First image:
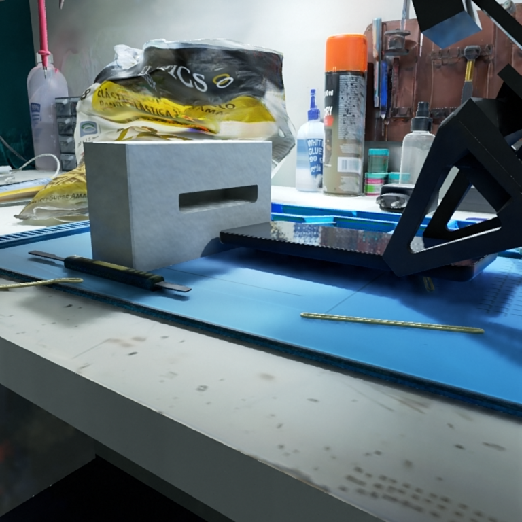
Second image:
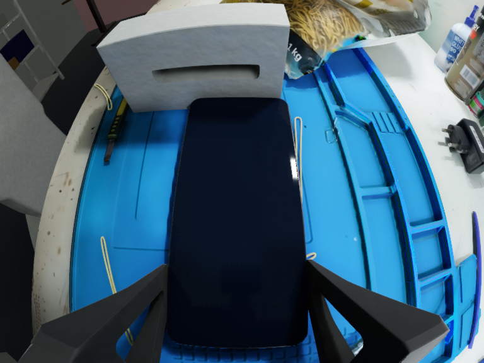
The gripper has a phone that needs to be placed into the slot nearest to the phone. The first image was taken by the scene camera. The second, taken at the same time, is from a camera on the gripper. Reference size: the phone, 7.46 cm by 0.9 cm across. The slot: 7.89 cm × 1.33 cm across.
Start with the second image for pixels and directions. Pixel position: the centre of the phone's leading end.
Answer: (239, 100)

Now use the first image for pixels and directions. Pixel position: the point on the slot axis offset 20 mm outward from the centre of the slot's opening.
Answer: (243, 200)

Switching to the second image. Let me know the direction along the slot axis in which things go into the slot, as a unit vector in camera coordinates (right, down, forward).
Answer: [0.06, -0.91, 0.41]

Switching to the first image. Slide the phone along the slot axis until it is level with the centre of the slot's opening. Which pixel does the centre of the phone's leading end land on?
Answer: (244, 230)

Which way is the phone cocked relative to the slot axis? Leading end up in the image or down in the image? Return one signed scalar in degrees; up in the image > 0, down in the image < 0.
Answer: -1

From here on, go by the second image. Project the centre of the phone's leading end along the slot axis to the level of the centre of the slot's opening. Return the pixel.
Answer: (239, 97)

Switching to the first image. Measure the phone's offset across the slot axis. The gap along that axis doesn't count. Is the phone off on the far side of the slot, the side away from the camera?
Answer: Yes

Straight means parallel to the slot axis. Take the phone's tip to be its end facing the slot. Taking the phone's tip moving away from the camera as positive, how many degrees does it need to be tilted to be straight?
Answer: 3°

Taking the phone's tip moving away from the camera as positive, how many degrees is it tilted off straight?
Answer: -3°

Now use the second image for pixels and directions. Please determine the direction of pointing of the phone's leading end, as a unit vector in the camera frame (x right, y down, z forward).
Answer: [0.00, -0.91, 0.42]

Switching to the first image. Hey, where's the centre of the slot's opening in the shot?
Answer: (221, 198)

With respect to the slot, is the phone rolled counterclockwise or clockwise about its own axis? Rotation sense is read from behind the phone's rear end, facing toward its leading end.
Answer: Clockwise

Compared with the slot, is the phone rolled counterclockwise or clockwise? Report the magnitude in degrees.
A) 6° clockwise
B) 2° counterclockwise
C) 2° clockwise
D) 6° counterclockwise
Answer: C

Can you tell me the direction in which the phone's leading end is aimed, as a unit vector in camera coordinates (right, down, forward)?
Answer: [-0.81, -0.14, 0.57]

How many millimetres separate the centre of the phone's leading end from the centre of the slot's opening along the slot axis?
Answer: 2.6 mm

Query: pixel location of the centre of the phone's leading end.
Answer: (247, 230)

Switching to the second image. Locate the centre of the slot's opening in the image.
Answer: (203, 72)

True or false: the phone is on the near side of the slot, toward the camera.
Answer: False

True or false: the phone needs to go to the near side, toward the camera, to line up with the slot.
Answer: True
